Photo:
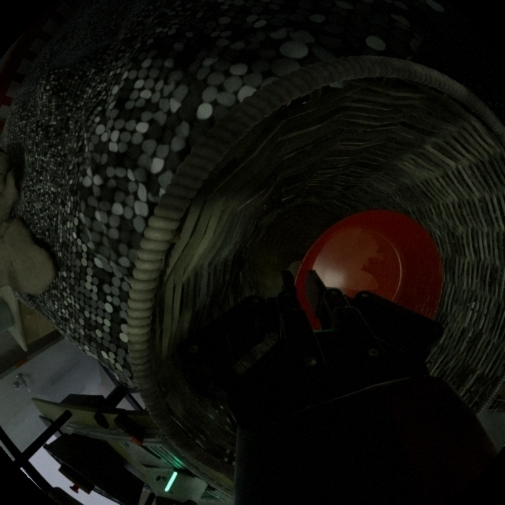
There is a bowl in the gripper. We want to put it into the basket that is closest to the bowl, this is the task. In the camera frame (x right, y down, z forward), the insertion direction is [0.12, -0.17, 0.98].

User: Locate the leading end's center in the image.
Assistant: [357, 278]
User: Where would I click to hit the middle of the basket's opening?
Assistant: [342, 289]
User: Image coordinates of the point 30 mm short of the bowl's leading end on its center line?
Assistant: [368, 290]
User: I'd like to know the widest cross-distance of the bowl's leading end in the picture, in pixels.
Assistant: 103 px
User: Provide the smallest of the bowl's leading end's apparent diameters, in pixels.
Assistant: 93 px
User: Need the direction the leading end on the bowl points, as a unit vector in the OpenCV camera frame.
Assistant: [0.17, -0.17, 0.97]
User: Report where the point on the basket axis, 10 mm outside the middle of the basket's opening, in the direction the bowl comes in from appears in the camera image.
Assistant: [344, 292]
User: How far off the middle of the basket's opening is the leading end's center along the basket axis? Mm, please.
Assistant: Can't tell exactly at this size: roughly 24 to 49 mm. A closer look would settle it.
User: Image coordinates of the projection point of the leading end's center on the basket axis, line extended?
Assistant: [352, 302]
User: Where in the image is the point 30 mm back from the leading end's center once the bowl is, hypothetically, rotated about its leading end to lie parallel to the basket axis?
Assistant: [370, 290]
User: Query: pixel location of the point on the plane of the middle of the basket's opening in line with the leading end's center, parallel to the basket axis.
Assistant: [346, 269]
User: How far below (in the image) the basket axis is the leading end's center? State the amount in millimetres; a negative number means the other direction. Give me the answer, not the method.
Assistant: -22
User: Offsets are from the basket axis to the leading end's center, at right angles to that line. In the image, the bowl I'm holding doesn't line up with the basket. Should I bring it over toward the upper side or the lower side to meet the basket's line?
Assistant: lower
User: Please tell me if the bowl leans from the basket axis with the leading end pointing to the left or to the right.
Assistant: right
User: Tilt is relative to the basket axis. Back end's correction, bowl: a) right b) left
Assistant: a
